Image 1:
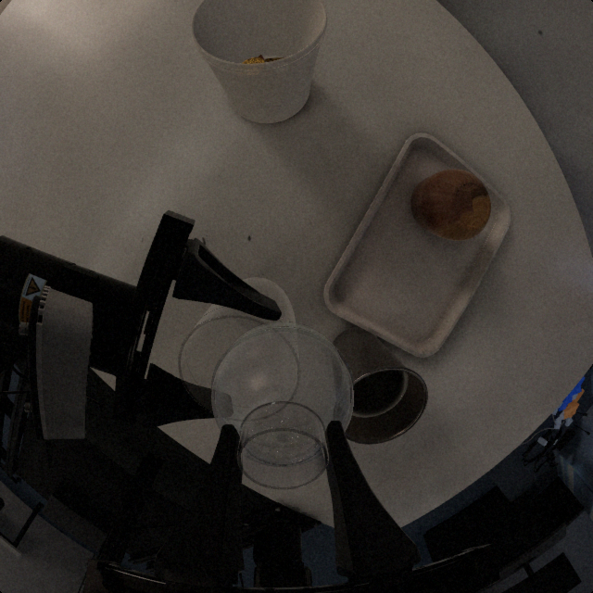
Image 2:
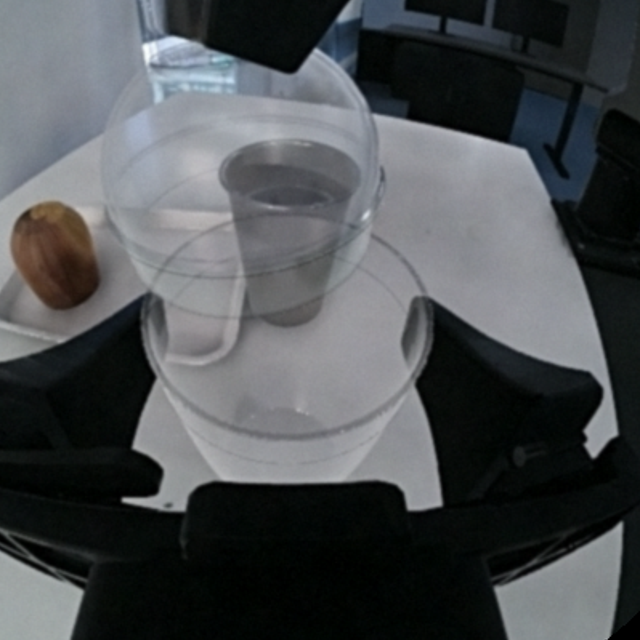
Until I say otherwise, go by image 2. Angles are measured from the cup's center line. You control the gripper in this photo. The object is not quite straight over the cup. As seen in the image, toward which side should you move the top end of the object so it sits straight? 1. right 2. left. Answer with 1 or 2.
1
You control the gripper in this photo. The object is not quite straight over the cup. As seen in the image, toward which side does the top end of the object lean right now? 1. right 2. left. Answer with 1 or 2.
2
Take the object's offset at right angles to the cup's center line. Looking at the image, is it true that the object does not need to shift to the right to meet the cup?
No
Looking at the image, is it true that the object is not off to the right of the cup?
Yes
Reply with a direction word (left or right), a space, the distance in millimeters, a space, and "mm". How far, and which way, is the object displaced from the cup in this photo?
left 11.8 mm
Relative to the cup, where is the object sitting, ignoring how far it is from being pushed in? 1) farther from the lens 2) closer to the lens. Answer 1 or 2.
1
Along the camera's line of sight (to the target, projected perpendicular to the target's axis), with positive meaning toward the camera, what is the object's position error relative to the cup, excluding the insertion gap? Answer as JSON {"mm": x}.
{"mm": -28.6}
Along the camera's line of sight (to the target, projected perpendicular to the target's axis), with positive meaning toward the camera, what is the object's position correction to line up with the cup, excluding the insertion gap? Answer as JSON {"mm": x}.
{"mm": 28.6}
